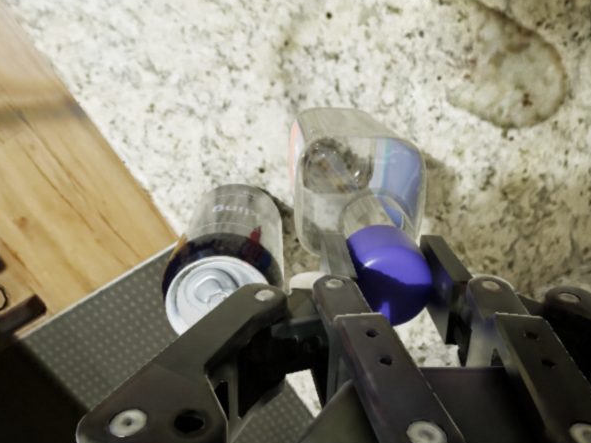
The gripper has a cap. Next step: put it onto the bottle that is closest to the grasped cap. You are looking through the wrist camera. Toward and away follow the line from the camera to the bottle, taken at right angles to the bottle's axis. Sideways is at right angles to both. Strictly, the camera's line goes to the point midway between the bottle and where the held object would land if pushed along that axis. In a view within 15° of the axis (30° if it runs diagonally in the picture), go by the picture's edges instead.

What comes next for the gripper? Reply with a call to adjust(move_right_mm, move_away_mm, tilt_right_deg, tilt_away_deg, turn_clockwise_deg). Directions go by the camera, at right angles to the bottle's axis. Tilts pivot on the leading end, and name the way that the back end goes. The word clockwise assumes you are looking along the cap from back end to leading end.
adjust(5.8, -2.7, 2, -3, 0)
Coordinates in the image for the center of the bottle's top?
(382, 238)
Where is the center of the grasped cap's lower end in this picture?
(377, 263)
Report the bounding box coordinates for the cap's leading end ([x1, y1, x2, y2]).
[335, 224, 420, 300]
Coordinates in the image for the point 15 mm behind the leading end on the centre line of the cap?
(386, 285)
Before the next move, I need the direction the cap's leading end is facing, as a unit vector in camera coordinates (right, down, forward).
[-0.07, -0.36, 0.93]
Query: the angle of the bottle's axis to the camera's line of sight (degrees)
25
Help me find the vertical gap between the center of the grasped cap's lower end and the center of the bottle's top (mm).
11.6
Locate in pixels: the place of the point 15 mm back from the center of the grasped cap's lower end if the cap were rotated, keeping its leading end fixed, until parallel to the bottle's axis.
(387, 282)
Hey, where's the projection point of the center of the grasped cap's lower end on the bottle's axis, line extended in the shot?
(389, 250)
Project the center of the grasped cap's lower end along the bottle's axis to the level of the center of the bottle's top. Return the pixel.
(371, 250)
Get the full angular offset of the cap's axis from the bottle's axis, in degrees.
4
